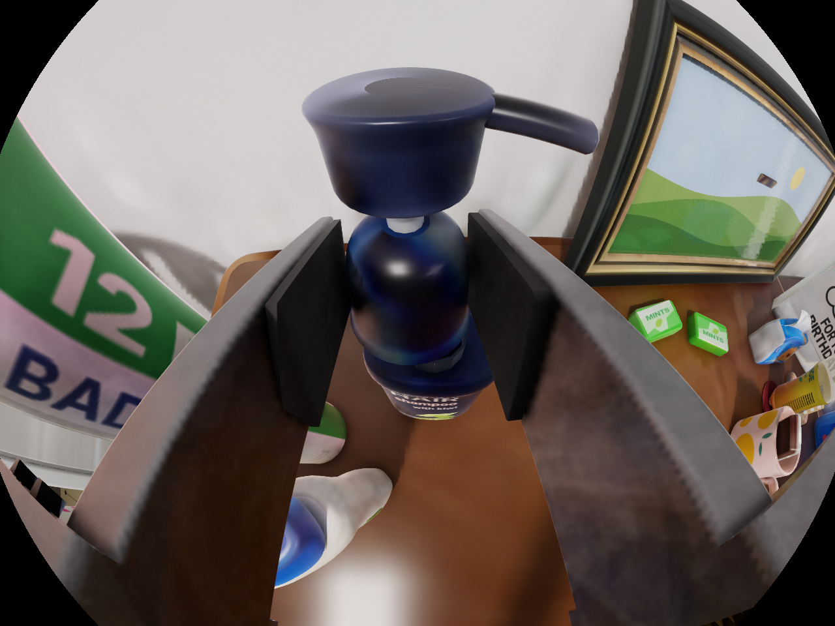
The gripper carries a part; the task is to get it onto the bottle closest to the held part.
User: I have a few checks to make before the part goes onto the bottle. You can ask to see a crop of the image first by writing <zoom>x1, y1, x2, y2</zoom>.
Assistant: <zoom>80, 10, 590, 520</zoom>
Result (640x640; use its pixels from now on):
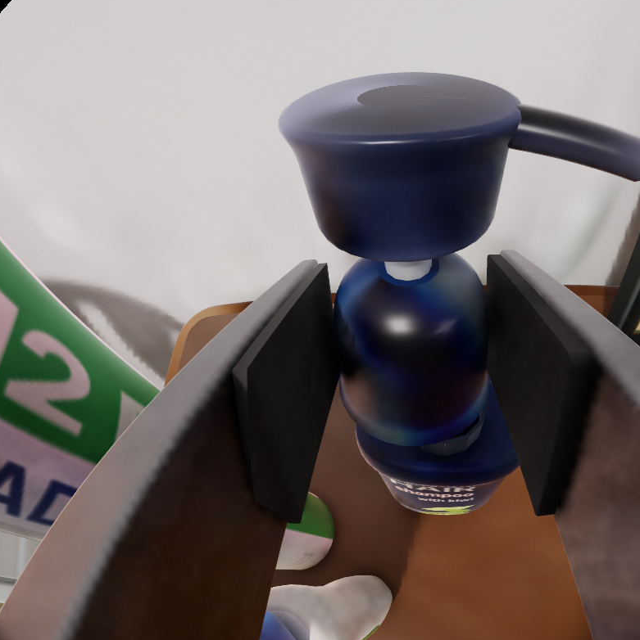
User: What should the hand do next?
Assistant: Tilt the part's top 5.4 degrees toward the camera, pivoting on its leading end. Move the part 9.2 mm right and 7.8 mm away from the camera. Then push it straight on.
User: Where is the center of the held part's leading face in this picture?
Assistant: (414, 375)
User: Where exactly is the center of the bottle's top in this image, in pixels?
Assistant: (444, 402)
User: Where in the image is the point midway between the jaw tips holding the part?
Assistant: (411, 312)
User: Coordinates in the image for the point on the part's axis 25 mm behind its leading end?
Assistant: (410, 314)
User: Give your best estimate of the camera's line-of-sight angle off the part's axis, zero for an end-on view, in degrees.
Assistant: 32.5 degrees
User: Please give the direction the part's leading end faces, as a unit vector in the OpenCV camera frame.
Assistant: [0.01, 0.52, 0.85]
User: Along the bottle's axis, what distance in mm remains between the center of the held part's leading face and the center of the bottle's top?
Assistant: 38.4 mm
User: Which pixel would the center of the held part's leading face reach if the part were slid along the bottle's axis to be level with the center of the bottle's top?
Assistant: (420, 423)
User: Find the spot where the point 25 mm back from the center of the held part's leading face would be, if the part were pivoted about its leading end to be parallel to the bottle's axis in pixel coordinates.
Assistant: (407, 322)
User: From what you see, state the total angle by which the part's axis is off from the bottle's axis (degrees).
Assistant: 5.6 degrees
